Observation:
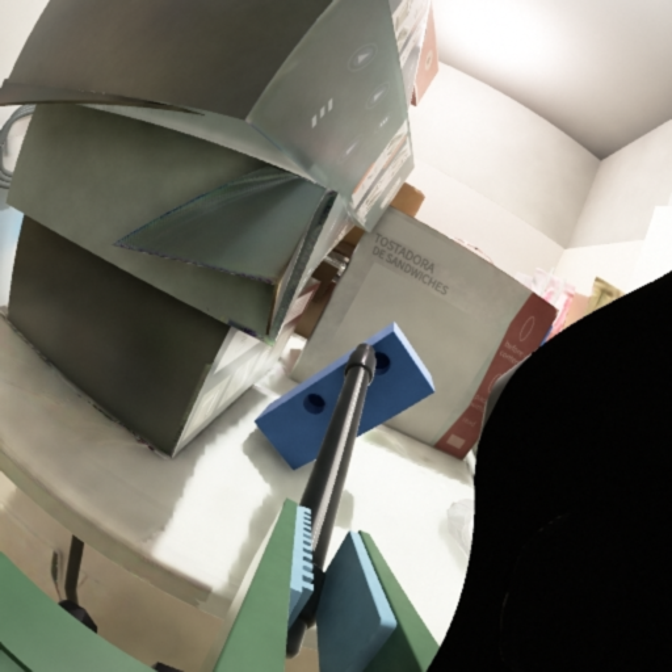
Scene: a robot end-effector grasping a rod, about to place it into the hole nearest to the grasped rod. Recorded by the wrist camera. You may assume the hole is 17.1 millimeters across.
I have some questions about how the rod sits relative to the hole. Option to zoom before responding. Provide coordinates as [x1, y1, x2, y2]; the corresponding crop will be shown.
[320, 290, 460, 430]
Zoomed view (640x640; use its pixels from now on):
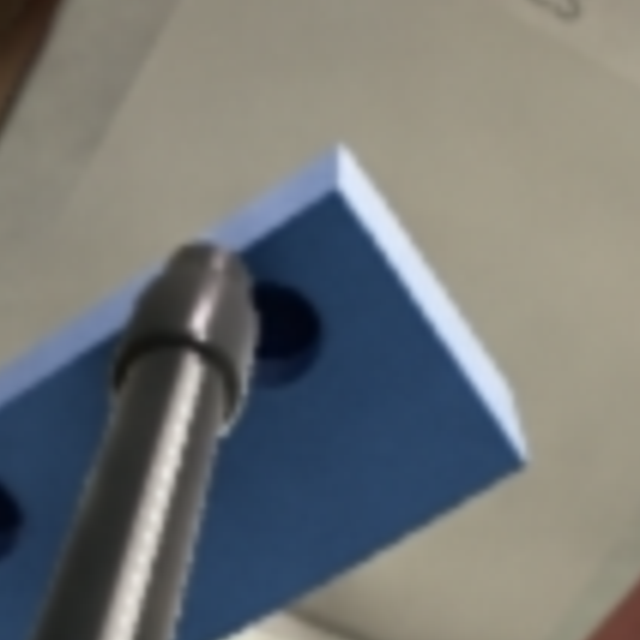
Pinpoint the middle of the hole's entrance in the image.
(267, 336)
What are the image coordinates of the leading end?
(206, 279)
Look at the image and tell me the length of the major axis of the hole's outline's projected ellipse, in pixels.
111 px
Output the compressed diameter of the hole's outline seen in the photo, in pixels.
104 px
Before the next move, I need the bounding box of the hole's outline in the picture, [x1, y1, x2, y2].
[212, 283, 322, 387]
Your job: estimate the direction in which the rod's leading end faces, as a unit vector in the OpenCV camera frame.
[0.18, -0.34, 0.92]
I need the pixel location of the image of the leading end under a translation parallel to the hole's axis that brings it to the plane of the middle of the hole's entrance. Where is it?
(207, 276)
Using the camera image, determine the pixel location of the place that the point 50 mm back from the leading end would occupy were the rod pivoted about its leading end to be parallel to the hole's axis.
(166, 383)
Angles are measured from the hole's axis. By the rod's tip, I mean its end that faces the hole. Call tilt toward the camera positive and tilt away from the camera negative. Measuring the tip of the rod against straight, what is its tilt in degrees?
+7°
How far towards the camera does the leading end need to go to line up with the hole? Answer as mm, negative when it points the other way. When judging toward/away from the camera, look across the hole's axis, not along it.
-6.6
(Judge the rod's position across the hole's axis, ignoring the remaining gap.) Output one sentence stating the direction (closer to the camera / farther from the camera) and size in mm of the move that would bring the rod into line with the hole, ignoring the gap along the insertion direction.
Move it 6.6 mm farther from the camera.
